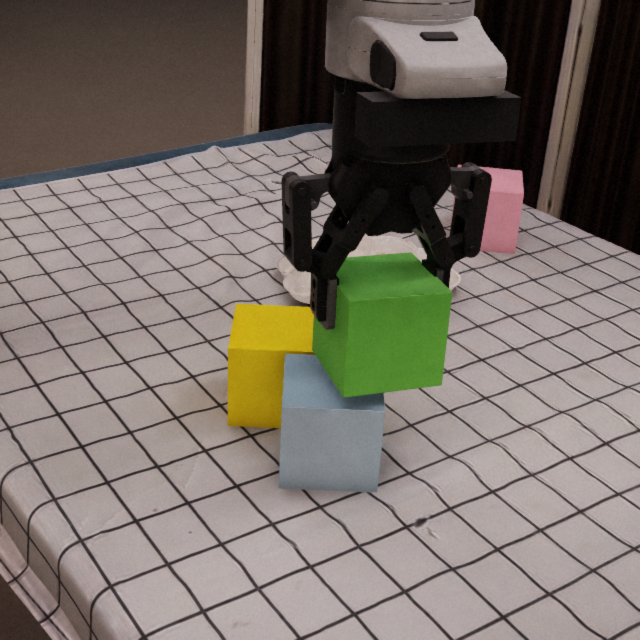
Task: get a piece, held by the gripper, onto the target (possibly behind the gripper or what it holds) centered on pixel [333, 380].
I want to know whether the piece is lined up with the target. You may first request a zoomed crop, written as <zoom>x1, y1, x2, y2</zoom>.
<zoom>230, 230, 530, 530</zoom>
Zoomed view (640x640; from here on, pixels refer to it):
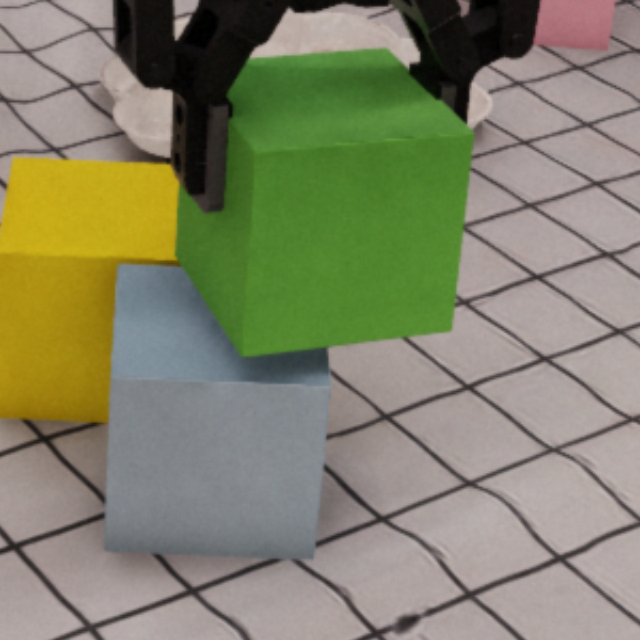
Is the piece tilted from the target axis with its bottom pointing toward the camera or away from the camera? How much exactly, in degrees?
toward, 3°
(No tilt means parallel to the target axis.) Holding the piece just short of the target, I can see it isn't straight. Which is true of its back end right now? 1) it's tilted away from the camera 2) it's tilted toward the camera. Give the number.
1
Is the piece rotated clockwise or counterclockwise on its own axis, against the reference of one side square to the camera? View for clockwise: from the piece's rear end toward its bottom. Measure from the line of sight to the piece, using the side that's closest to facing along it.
counterclockwise
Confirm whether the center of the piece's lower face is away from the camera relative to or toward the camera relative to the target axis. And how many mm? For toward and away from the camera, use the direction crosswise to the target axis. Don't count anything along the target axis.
away, 7.3 mm
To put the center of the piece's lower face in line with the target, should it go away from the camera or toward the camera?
toward
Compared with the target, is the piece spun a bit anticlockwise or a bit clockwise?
anticlockwise
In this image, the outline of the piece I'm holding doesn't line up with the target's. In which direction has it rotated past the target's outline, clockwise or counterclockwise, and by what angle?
Counterclockwise, 18°.
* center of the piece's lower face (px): (309, 294)
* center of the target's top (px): (220, 321)
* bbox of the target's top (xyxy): [108, 261, 332, 386]
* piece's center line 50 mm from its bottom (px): (320, 156)
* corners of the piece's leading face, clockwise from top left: (173, 256), (369, 236), (452, 333), (241, 359)
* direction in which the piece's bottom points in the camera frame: [-0.05, 0.90, 0.43]
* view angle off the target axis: 58°
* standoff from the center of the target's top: 8.6 mm
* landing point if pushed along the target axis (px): (307, 316)
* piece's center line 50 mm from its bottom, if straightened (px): (321, 159)
